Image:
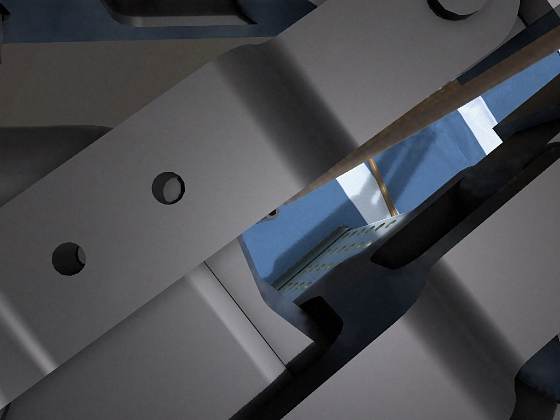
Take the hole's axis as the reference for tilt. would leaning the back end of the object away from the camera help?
yes
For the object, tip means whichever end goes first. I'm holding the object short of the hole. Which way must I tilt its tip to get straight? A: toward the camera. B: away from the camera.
A
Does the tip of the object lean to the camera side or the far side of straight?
It leans to the far side, by 2°.
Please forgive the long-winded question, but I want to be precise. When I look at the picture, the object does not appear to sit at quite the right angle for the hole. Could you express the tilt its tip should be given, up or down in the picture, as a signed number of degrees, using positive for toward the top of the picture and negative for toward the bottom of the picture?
+4°
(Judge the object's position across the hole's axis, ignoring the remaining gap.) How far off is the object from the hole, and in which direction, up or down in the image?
1.9 mm up
